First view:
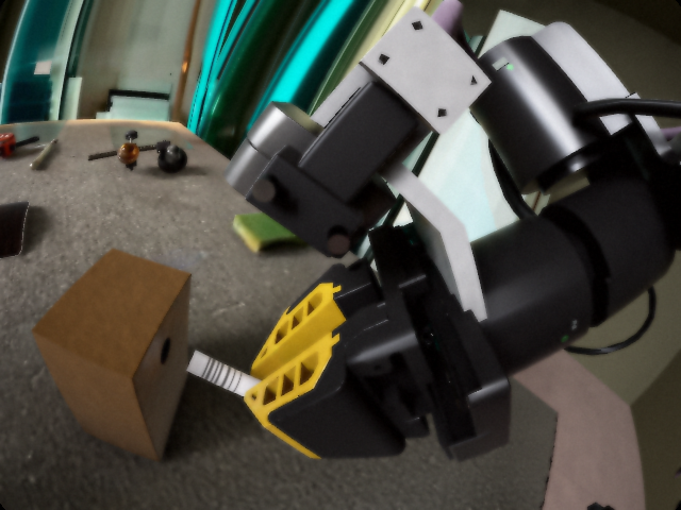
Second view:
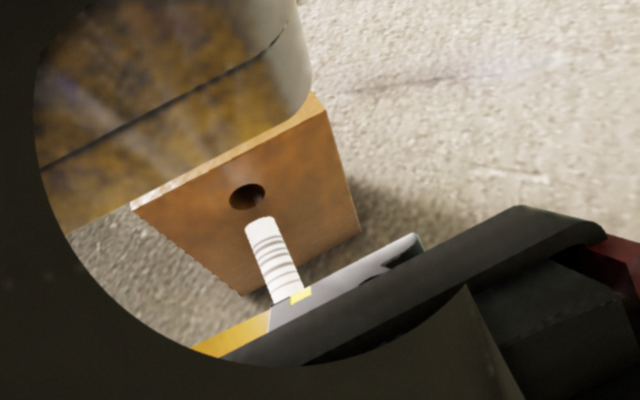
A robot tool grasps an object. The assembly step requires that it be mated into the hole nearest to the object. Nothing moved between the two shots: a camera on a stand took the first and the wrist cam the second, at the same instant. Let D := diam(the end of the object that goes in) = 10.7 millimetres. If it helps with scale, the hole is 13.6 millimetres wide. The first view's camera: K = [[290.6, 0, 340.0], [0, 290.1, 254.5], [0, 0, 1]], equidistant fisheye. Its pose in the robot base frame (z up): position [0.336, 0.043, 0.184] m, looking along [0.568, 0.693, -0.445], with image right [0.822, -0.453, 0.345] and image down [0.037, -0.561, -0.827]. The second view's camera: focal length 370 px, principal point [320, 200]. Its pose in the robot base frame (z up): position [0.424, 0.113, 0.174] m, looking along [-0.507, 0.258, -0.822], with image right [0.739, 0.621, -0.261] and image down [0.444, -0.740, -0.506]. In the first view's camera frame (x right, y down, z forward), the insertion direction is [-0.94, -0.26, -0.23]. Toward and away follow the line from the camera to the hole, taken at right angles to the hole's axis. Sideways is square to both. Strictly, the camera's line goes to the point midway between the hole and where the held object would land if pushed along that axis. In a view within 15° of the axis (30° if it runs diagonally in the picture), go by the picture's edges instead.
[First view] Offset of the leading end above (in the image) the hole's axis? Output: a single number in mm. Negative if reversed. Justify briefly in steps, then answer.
Leading end at [191, 360], hole at [165, 350]
Gap along the axis ≈ 13.0 mm
Pushed straight in, it lands at [165, 352]
Its miss has a component of 1.1 px down in the image
Scale that way ≈ 2.08 px/mm
Offset = 1.1 / 2.08 = 0.5 mm
Final answer: -0.5

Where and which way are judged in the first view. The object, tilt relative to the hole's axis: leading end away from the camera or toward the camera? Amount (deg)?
10° toward

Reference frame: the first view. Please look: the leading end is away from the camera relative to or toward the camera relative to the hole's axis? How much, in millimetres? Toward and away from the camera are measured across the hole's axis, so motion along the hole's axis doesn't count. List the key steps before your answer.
The first view: leading end at [191, 360], hole at [165, 350]
The second view: leading end at [259, 224], hole at [247, 197]
Let g be the gap along the axis, d the offset away from the first view's camera, and s the offset downward in the first view
s ≈ 0.5 mm
In the first view it looks 12.7 mm out along the axis: 0.97 g + 0.26 d = 12.7
In the second view it looks 0.1 mm across the axis (right is positive): 0.71 d - 0.7 s = 0.1
Solving: g = 12.9 mm, d = 0.6 mm
Final answer: 0.6 mm away

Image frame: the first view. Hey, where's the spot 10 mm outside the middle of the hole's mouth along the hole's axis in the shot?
[185, 357]

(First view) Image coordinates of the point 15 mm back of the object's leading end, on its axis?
[219, 374]

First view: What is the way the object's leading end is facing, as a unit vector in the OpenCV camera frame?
[-0.83, -0.48, -0.28]

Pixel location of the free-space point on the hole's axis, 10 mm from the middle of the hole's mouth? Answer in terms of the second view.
[256, 217]

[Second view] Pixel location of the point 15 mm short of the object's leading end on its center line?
[275, 263]

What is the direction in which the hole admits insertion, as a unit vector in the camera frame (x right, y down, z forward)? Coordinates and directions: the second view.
[-0.42, -0.71, 0.57]

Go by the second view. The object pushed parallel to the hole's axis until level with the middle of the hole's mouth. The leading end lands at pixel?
[248, 198]
